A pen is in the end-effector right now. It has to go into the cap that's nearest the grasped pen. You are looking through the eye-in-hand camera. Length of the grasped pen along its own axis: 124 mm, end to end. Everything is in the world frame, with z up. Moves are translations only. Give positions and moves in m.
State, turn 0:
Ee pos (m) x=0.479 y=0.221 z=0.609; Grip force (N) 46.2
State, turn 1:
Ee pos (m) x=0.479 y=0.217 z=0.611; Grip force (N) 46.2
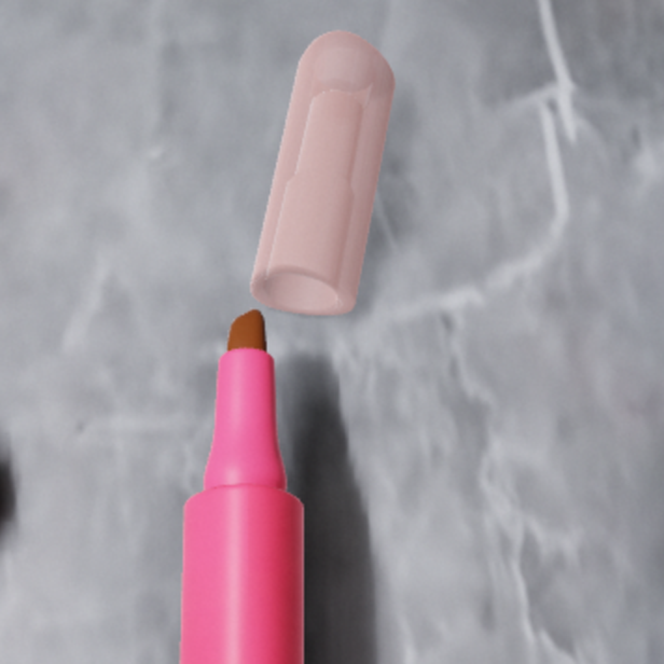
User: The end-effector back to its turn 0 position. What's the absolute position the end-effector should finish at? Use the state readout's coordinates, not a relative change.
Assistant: x=0.479 y=0.221 z=0.609
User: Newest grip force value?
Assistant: 46.2 N
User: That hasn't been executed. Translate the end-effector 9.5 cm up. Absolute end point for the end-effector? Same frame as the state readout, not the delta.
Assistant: x=0.479 y=0.217 z=0.706
